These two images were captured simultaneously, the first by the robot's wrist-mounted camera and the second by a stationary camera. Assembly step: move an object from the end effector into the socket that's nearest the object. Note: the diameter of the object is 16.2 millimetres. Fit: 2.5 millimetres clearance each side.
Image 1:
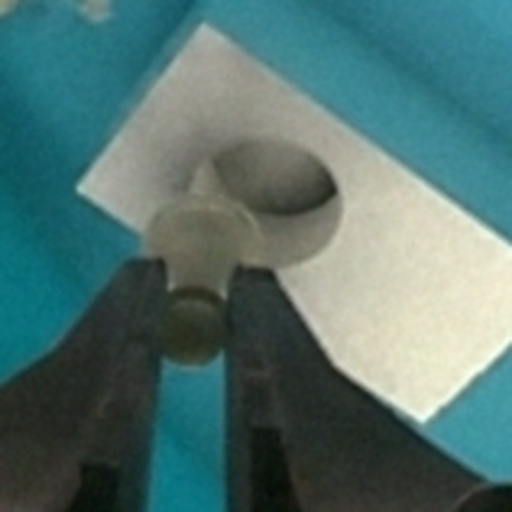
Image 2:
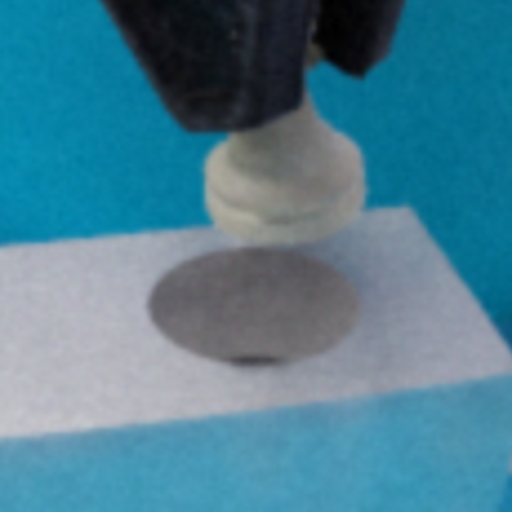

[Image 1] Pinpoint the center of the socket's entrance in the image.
(265, 204)

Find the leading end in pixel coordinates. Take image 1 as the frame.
(203, 243)

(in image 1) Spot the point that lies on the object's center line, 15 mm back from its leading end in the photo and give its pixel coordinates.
(194, 308)

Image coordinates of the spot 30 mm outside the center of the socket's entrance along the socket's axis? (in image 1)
(228, 330)

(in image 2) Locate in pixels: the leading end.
(285, 201)

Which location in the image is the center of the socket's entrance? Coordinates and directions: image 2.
(254, 301)

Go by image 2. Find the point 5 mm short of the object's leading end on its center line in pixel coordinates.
(282, 159)

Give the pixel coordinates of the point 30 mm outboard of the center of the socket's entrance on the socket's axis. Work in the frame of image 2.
(258, 16)

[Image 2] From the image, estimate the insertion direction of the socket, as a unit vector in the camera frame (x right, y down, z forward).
[0.06, 0.88, 0.46]

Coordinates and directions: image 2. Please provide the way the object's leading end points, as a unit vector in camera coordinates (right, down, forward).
[0.15, 0.85, 0.51]

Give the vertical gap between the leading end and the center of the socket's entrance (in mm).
7.7

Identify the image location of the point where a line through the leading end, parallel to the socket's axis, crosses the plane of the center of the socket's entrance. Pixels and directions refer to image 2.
(283, 265)

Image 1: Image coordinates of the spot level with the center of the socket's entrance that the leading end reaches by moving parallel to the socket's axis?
(214, 214)

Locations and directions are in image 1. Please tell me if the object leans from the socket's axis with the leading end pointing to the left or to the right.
left

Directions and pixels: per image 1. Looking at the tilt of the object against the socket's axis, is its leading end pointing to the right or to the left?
left

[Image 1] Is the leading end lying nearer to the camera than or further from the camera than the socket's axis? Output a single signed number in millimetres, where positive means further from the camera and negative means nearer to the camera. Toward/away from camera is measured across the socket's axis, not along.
4.2

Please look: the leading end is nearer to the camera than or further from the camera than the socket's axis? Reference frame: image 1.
further

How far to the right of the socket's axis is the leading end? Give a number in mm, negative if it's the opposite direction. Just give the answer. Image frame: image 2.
2.9

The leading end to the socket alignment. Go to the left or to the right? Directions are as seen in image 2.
left
